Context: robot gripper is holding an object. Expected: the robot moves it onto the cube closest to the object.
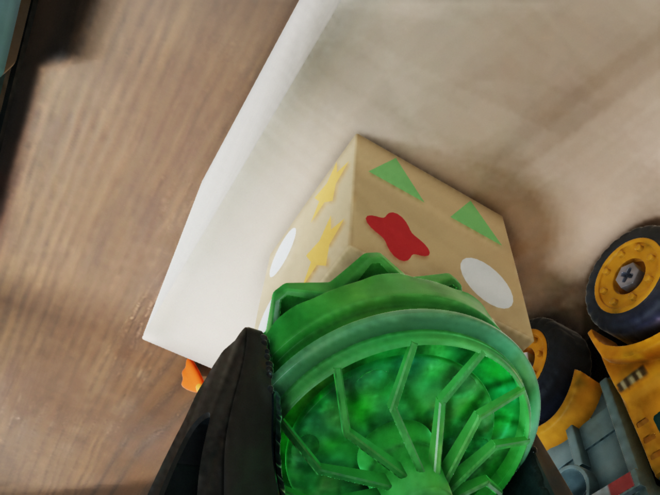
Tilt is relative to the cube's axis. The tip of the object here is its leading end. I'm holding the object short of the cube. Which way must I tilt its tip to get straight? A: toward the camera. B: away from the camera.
A
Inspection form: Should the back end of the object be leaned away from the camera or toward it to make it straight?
The back end should be leaned 10° away from the camera.
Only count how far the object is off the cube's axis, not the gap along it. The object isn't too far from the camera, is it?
No, it isn't.
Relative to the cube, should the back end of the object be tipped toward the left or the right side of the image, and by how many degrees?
Toward the left side, 17 degrees
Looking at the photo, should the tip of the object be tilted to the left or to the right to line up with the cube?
To the right.
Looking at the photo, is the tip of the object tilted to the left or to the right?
To the left.
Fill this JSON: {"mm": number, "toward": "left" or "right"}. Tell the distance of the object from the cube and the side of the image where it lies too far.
{"mm": 5.0, "toward": "left"}
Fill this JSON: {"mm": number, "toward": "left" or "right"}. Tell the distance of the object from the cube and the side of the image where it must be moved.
{"mm": 5.0, "toward": "right"}
